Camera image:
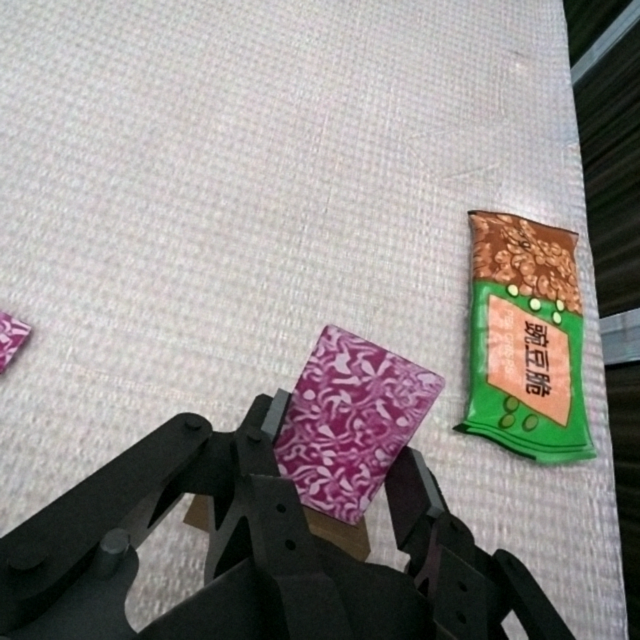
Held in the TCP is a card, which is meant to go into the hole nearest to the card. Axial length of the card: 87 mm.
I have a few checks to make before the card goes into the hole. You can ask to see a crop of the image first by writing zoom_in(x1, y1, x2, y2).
zoom_in(190, 270, 480, 560)
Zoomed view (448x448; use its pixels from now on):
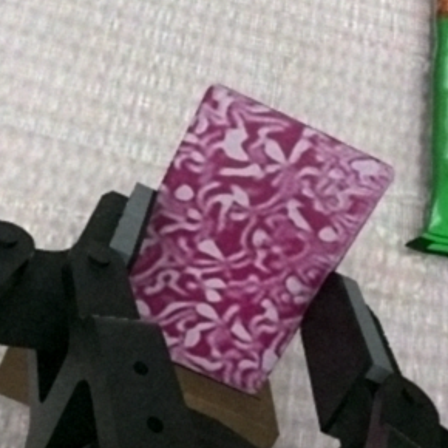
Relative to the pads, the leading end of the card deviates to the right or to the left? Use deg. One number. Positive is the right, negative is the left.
0
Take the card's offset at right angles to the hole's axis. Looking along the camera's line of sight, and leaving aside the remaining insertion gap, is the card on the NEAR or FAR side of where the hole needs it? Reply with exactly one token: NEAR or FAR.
NEAR
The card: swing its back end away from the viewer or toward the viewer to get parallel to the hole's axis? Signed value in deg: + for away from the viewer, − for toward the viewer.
5
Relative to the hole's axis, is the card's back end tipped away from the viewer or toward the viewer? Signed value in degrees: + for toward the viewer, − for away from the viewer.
5
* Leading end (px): (173, 362)
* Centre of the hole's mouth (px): (160, 356)
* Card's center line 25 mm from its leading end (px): (207, 300)
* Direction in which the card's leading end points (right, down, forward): [-0.43, 0.87, 0.24]
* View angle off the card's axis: 50 degrees
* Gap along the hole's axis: 3 mm
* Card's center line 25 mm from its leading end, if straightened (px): (208, 295)
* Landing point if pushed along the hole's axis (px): (169, 368)
